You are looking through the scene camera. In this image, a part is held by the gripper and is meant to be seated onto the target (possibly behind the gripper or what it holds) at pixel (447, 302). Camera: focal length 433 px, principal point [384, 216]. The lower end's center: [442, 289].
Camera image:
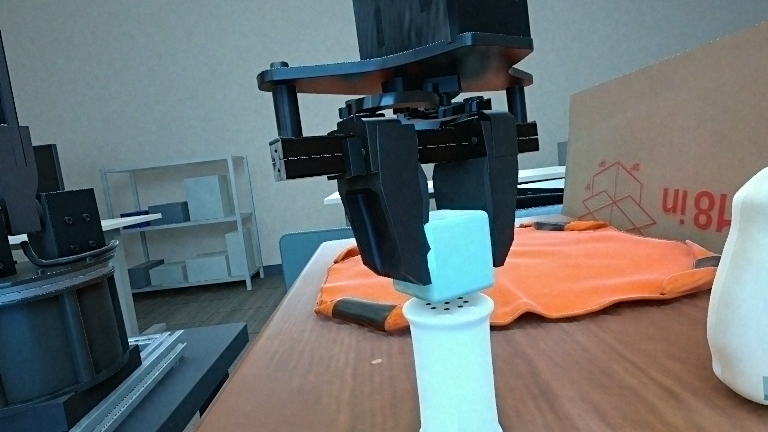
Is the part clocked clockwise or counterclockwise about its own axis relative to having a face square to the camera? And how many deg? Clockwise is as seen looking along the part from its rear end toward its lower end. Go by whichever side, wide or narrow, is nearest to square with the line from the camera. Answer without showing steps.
34.5 deg counterclockwise
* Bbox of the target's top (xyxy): [402, 289, 493, 319]
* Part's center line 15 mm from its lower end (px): [438, 245]
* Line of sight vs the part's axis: 74.1 deg
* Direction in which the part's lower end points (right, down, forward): [0.12, 0.99, 0.10]
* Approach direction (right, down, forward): [0.11, 0.99, 0.11]
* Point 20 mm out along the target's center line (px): [440, 242]
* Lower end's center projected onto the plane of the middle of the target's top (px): [444, 301]
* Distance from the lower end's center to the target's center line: 1.9 mm
